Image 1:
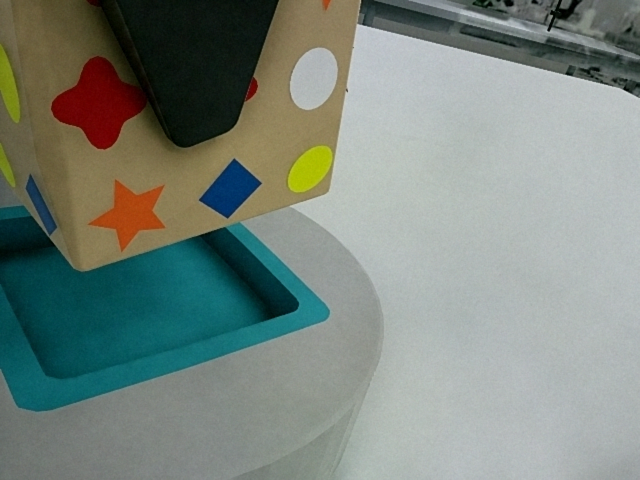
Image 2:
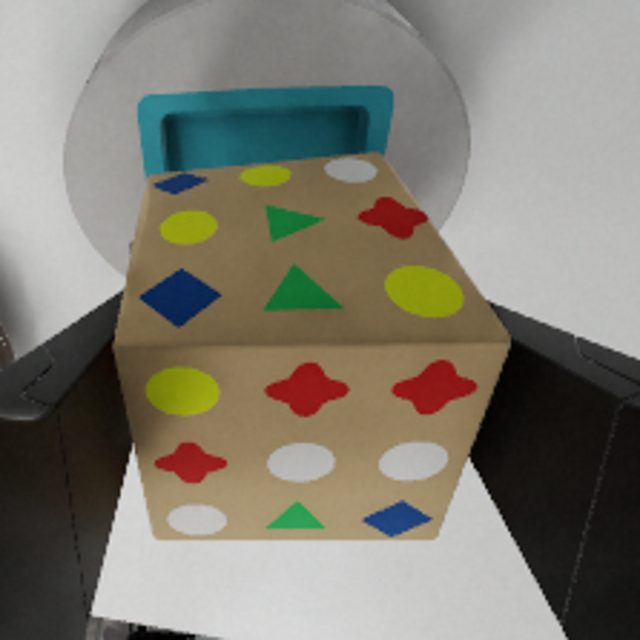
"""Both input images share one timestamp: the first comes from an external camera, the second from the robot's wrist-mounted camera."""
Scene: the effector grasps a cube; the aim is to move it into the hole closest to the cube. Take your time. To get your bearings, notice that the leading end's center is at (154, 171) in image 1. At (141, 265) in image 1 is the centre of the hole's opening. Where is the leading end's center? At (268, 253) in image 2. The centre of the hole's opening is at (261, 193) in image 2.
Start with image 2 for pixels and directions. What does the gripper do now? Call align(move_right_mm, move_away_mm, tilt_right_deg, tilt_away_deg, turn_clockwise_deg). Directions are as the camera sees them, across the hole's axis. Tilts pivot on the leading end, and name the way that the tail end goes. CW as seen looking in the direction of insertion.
align(0.3, -0.8, -1, 7, 3)
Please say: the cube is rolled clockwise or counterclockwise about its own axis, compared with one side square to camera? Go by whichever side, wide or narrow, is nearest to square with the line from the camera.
clockwise
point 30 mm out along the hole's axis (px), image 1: (151, 150)
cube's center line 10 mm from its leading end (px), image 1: (152, 128)
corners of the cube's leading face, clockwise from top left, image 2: (147, 172), (380, 149), (368, 320), (179, 334)
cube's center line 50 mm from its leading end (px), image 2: (295, 426)
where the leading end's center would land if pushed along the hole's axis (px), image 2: (261, 195)
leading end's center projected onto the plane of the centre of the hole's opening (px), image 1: (145, 265)
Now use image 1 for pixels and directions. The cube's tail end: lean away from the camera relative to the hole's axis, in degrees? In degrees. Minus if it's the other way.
-3
